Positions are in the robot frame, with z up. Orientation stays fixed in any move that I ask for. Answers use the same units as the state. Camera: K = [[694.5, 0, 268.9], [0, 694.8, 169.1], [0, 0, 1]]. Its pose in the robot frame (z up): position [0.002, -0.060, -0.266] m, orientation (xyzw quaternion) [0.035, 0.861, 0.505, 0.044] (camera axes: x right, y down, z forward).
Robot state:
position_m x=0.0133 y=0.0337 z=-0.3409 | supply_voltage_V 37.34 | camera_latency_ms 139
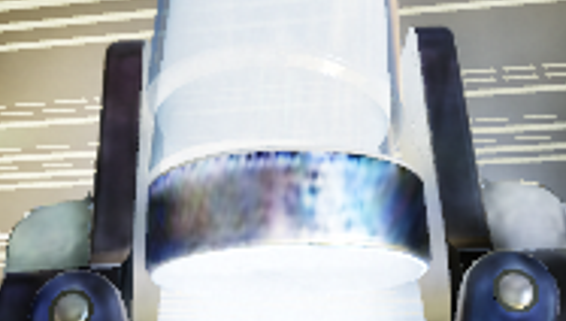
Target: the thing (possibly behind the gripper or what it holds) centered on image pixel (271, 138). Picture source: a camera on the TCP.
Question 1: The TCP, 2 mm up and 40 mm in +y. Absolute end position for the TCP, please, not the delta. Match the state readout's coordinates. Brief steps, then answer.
Now at x=0.0133 y=0.0337 z=-0.3409
Move by x=0.0000 y=0.0400 z=0.0020
x: 0.0133 + 0.0000 = 0.0133
y: 0.0337 + 0.0400 = 0.0737
z: -0.3409 + 0.0020 = -0.3389
Answer: x=0.0133 y=0.0737 z=-0.3389
